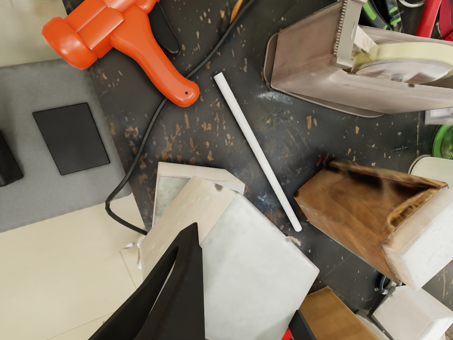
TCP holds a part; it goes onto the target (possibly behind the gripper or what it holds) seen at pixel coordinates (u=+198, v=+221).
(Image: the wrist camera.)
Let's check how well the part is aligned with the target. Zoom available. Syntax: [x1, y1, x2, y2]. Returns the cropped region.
[90, 100, 330, 340]
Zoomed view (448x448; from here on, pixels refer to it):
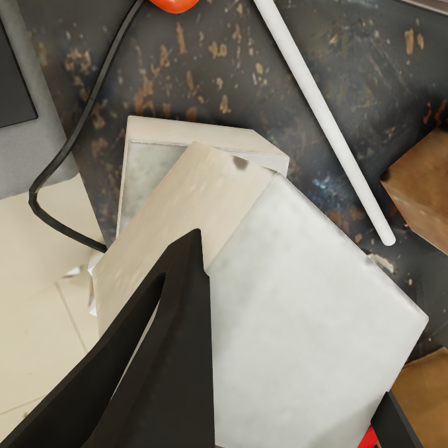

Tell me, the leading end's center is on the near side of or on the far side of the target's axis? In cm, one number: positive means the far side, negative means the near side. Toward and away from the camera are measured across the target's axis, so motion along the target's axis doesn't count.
0.35

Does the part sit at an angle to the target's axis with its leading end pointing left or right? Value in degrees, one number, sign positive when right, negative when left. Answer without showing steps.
-10.3
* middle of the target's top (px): (203,227)
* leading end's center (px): (212,249)
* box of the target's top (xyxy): [110, 142, 291, 303]
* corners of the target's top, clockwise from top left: (127,142), (291,155), (265,297), (110,303)
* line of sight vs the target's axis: 28.5°
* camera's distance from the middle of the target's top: 20.7 cm
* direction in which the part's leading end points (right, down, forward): [-0.42, -0.08, 0.90]
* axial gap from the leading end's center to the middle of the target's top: 1.62 cm
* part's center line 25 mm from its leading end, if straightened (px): (223,280)
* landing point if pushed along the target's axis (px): (206,233)
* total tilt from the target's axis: 11.5°
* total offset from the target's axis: 0.35 cm
